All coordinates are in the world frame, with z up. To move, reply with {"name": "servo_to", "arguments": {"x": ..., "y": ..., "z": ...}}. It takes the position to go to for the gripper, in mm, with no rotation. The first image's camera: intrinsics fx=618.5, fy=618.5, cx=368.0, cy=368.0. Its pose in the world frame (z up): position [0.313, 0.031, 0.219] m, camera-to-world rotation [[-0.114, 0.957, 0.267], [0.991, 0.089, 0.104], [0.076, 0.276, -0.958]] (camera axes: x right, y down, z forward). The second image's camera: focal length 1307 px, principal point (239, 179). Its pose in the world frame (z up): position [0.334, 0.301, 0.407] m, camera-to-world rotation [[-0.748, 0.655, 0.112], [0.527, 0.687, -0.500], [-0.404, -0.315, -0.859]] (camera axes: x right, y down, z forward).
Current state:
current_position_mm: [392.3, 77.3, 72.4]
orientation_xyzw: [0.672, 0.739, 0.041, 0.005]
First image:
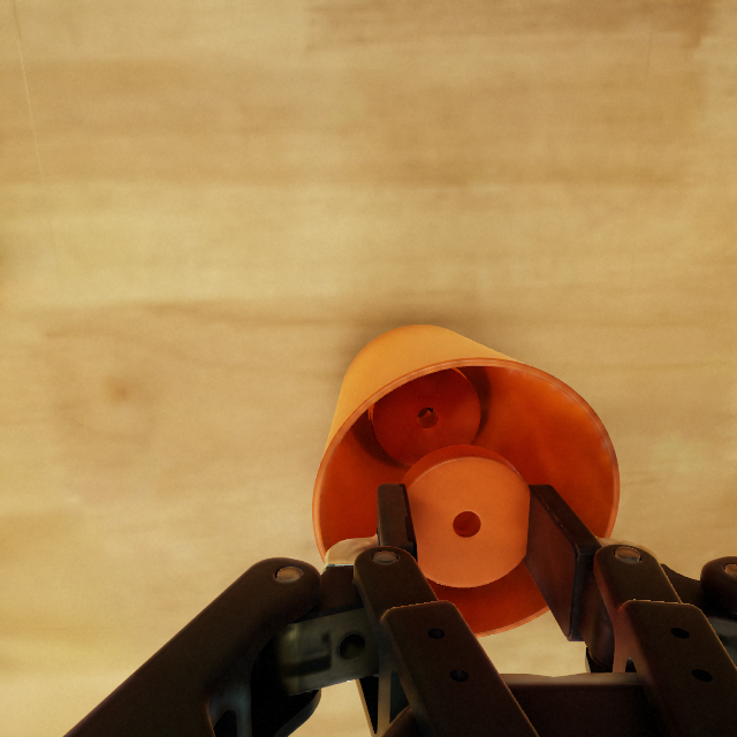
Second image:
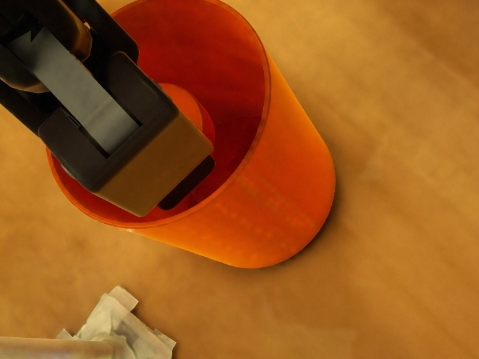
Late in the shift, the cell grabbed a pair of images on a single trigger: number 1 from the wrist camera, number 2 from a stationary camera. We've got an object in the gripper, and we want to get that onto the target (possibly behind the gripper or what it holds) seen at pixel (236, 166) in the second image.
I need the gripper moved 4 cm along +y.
{"name": "servo_to", "arguments": {"x": 392.3, "y": 117.3, "z": 72.4}}
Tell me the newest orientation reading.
[0.672, 0.739, 0.041, 0.005]
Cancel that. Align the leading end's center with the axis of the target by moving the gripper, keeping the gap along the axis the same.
{"name": "servo_to", "arguments": {"x": 382.5, "y": 74.1, "z": 72.4}}
